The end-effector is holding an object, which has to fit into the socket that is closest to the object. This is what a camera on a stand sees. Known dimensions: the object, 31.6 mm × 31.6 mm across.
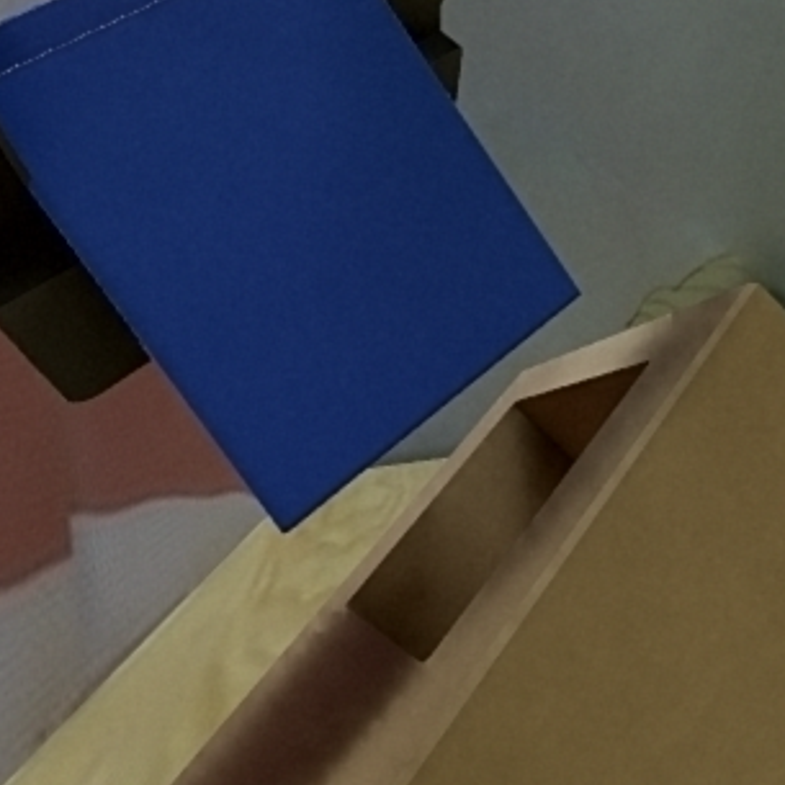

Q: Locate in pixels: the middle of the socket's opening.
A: (483, 494)

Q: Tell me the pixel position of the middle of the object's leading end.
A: (399, 396)

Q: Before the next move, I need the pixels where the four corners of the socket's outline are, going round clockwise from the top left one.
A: (515, 400), (652, 358), (424, 665), (343, 605)

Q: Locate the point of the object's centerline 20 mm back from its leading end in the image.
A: (283, 232)

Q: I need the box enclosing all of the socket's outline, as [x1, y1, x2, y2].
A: [343, 358, 652, 665]

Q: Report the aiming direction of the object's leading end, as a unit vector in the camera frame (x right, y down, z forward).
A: [0.56, 0.82, 0.09]

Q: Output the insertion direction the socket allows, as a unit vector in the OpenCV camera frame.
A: [0.70, 0.71, 0.03]

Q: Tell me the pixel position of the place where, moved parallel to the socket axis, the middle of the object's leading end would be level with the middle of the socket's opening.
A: (497, 495)

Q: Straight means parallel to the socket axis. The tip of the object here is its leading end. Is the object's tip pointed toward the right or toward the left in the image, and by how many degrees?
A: Toward the left, 9°

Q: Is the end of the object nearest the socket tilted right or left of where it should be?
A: left

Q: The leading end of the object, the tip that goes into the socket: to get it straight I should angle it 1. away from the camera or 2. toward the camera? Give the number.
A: 2

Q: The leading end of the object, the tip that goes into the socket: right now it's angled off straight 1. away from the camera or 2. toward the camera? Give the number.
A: 1

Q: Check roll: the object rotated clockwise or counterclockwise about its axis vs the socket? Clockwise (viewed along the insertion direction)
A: clockwise

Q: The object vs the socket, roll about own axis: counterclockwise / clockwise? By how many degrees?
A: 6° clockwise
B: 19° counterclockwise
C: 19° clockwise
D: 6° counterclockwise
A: A

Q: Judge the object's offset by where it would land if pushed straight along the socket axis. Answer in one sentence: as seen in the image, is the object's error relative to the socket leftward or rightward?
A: Its error is rightward.

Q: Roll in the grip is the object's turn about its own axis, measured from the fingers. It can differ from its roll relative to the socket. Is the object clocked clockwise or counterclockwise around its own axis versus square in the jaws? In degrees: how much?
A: 5° clockwise

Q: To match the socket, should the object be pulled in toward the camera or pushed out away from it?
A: Pushed out

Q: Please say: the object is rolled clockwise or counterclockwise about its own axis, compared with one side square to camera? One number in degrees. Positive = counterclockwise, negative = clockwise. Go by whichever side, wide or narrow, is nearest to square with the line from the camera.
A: 11
